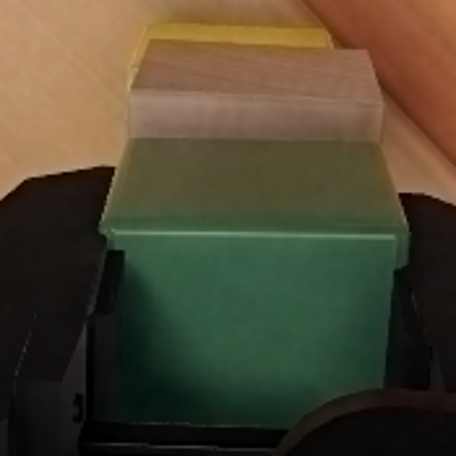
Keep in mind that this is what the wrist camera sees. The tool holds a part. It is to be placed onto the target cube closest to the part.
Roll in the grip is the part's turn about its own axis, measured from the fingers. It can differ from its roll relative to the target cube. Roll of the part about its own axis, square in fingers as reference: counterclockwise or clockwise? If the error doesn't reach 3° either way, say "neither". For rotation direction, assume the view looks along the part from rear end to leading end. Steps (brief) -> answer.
Across its leading end, its midline runs from (124, 257) to (379, 260)
Square in the fingers, that would run from (124, 253) to (378, 265)
So it's rolled about 2° counterclockwise
So: neither

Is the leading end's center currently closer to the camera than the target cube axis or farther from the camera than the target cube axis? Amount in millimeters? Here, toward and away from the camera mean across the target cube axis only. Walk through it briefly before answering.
Leading end at (252, 259), target cube at (251, 215)
Gap along the axis ≈ 8.2 mm
Pushed straight on, it lands at (252, 234)
Its miss has a component of 19.8 px farther from the camera
Scale that way ≈ 7.99 px/mm
Offset = 19.8 / 7.99 = 2.5 mm
So: farther, 2.5 mm

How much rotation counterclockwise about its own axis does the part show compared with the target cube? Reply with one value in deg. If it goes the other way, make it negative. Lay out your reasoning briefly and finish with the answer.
Across its leading end, its midline runs from (124, 257) to (379, 260)
Matched to the target cube, that would run from (124, 253) to (378, 264)
So it's rolled about 2° counterclockwise
So: 2
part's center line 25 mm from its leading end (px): (252, 354)
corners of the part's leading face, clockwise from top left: (122, 133), (384, 138), (373, 377), (125, 375)
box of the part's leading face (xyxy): [122, 133, 384, 377]
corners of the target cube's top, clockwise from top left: (127, 88), (387, 102), (368, 334), (120, 322)
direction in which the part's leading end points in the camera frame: [-0.05, -0.30, 0.95]
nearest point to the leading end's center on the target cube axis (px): (250, 238)
